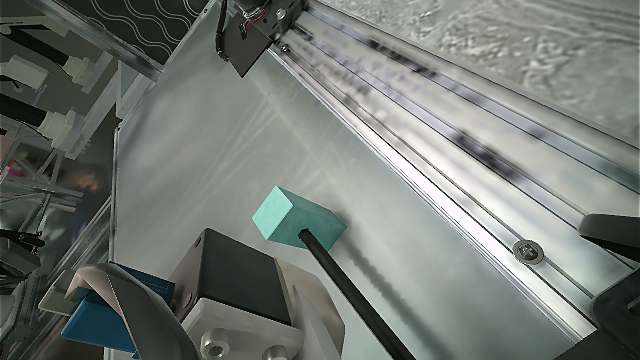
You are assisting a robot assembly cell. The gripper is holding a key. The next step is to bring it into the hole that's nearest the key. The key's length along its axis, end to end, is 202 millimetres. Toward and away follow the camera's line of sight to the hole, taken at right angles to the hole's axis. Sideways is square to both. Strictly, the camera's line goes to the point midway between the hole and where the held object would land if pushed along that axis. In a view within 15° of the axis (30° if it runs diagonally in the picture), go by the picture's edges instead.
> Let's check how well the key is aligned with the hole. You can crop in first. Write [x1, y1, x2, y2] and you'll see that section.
[260, 190, 360, 290]
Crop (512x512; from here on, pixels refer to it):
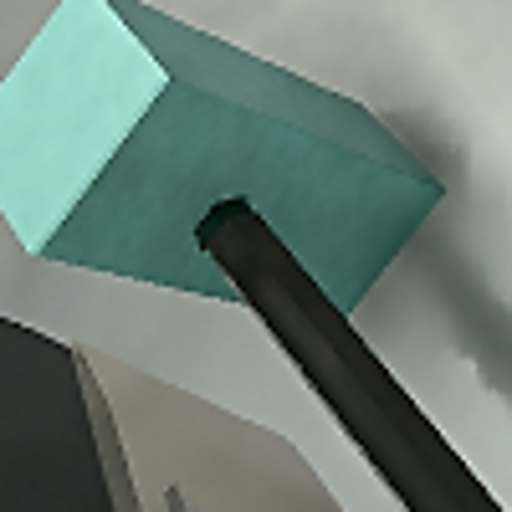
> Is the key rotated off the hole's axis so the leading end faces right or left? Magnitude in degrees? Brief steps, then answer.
Leading end at (235, 238)
30 mm back along its center line: (370, 406)
If it were straight, that would be at (371, 406)
The difference has a component of 0.7 px left
At about 8.84 px/mm, that's 0.7 / 8.84 = 0.1 mm
Its tail end leans asin(0.1 / 30) = 0° that way
Final answer: 0 degrees
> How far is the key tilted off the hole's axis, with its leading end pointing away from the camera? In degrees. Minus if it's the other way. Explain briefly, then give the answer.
Leading end at (235, 238)
30 mm back along its center line: (370, 406)
If it were straight, that would be at (371, 406)
The difference has a component of 1.3 px towards the camera
At about 3.98 px/mm, that's 1.3 / 3.98 = 0.3 mm
Its tail end leans asin(0.3 / 30) = 1° that way, so its leading end points away from the camera
Final answer: 1
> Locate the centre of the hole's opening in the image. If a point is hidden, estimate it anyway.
(224, 223)
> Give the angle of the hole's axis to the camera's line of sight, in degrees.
55 degrees
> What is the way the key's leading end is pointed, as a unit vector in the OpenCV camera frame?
[-0.55, -0.50, 0.67]
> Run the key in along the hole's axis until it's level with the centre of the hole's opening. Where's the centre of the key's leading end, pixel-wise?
(216, 214)
